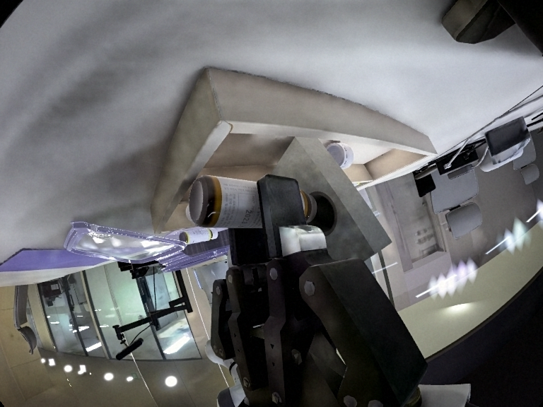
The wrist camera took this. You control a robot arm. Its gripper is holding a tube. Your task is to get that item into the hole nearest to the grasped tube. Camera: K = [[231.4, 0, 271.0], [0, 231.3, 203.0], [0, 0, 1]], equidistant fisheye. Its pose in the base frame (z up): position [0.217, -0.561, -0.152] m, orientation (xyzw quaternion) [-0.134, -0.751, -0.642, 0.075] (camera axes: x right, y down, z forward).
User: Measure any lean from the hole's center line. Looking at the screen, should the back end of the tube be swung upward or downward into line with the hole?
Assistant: downward
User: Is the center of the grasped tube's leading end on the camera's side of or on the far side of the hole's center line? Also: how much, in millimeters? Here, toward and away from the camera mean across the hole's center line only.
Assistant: far side, 4 mm
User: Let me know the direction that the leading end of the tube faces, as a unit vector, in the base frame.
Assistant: [-0.69, 0.70, 0.18]
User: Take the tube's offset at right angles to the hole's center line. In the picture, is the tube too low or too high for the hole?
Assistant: It's too high in the picture.
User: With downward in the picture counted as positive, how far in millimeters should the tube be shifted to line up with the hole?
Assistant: +5 mm
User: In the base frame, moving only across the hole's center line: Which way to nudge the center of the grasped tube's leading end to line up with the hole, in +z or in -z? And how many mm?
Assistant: +z, 6 mm
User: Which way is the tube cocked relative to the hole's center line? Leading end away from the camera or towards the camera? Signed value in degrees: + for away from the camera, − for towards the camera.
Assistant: 2.3
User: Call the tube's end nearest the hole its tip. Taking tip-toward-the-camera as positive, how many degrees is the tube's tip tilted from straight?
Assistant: -2.3 degrees
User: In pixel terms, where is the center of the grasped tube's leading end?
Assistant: (306, 208)
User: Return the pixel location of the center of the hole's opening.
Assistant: (318, 214)
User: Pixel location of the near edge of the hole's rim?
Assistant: (333, 211)
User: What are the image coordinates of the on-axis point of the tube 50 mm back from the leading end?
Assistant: (235, 203)
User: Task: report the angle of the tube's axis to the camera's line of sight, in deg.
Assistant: 42.9°
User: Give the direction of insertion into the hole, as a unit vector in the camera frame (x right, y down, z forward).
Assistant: [0.78, -0.13, 0.61]
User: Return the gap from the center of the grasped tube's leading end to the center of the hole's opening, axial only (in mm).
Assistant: 5 mm
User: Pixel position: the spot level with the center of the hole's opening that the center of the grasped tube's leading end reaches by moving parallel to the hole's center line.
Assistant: (311, 207)
